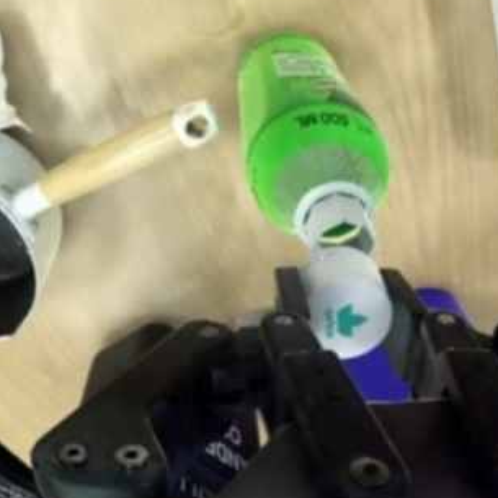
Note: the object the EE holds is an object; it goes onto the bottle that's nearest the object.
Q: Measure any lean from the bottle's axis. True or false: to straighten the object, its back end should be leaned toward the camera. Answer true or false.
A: false
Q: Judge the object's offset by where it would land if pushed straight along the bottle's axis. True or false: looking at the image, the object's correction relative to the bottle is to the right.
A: True
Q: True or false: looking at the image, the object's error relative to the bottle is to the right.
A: False
